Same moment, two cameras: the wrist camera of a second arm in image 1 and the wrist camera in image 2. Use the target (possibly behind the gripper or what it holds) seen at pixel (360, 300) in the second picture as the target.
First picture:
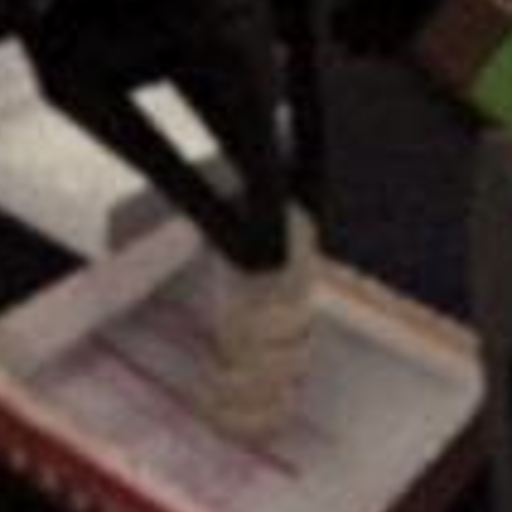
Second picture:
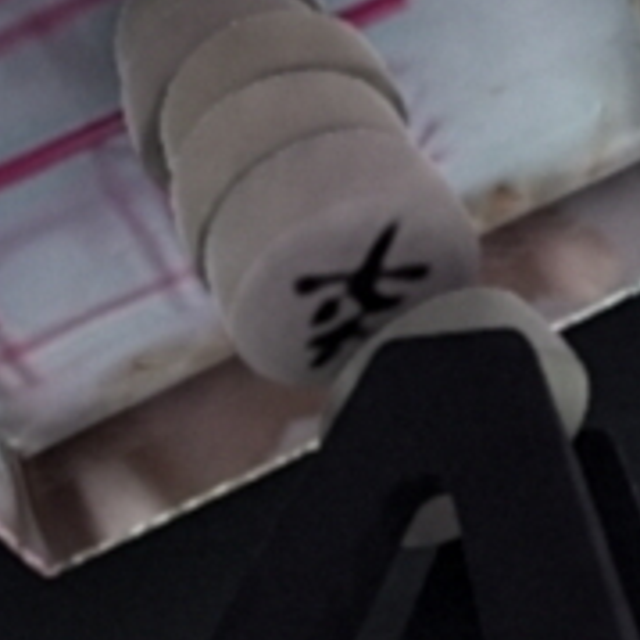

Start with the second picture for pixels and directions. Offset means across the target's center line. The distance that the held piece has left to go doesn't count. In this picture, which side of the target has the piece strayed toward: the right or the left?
It has strayed toward the right.
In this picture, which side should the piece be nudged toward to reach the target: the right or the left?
It should be nudged toward the left.
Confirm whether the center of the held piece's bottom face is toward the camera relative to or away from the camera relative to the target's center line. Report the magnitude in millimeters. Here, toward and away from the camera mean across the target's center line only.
Away, 11 mm
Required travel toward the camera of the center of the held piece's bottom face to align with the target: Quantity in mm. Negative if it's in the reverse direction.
11
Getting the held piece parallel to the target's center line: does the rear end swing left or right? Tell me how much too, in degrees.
Left, 11 degrees
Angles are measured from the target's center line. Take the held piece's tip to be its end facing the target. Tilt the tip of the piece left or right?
Right
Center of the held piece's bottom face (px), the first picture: x=261, y=253
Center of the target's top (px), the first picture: x=273, y=251
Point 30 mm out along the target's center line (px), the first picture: x=286, y=154
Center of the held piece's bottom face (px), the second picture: x=426, y=386
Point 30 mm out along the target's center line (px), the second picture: x=478, y=545
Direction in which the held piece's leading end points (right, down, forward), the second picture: [-0.54, -0.64, 0.54]
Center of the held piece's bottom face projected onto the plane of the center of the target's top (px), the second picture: x=409, y=351
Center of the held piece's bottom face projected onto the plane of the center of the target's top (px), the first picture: x=258, y=269
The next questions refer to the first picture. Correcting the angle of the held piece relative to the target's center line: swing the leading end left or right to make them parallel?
Right
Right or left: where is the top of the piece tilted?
right
